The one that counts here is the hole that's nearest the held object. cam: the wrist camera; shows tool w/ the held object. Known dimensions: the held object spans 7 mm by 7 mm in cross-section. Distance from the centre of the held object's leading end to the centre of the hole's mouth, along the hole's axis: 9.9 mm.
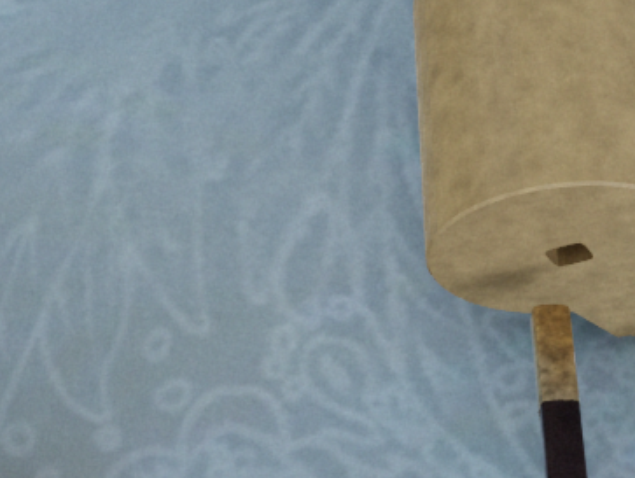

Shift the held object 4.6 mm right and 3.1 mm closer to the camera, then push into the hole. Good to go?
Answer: Not yet. Swing the held object's tail end 15° farther from the camera, pivoting on its leading end. Roll it 26° counterclockwise, as seen from its tail end. Then make that move, and guide it straight in.
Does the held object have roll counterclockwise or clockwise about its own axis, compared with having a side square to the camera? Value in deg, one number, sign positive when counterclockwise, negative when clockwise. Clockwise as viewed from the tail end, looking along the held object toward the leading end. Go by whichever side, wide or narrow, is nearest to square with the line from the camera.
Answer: -7
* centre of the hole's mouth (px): (569, 254)
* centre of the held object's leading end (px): (549, 313)
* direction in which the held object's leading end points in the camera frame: [-0.13, -0.75, 0.65]
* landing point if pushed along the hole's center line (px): (545, 264)
